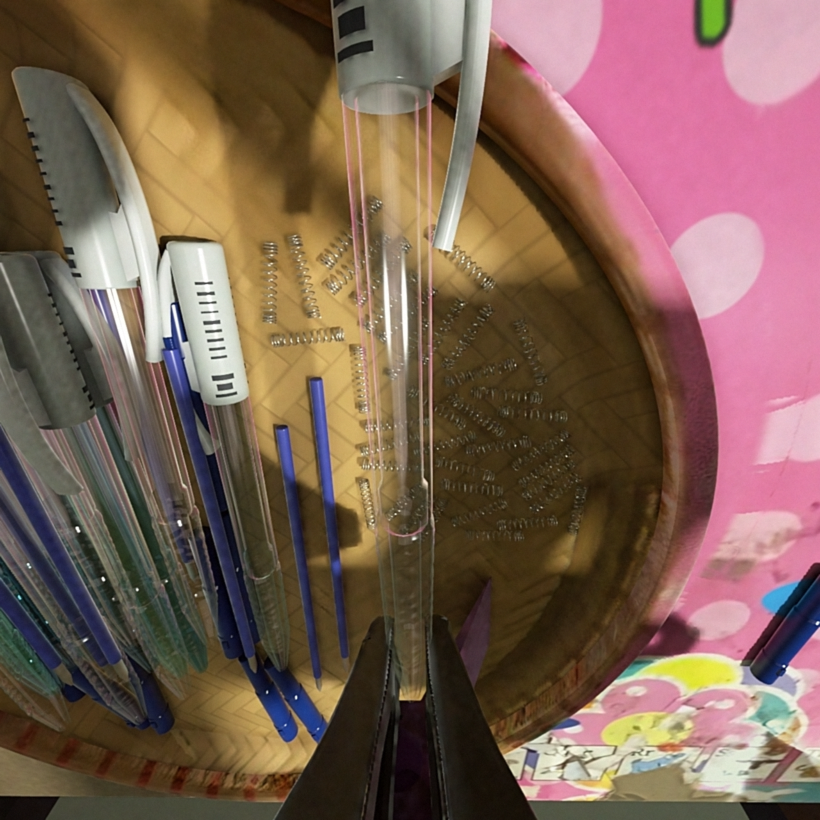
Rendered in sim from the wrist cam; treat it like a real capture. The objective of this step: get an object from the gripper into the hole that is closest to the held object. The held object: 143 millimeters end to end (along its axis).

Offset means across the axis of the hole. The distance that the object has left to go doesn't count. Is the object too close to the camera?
No.
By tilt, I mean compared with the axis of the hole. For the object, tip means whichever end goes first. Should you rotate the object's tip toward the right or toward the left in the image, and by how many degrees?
Toward the right, 3°
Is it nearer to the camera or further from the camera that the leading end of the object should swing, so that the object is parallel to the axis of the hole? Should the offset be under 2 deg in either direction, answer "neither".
neither
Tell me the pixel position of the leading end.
(411, 692)
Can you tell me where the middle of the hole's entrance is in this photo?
(398, 758)
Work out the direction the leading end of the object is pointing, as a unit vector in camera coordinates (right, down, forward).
[0.02, 0.91, 0.41]
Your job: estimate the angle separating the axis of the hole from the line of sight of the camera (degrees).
21
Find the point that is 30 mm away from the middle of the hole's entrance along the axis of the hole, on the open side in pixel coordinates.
(384, 678)
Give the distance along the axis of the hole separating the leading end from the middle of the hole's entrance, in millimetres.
7.0
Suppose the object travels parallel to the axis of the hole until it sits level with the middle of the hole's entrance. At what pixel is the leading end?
(413, 709)
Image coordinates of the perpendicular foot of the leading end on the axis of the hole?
(395, 742)
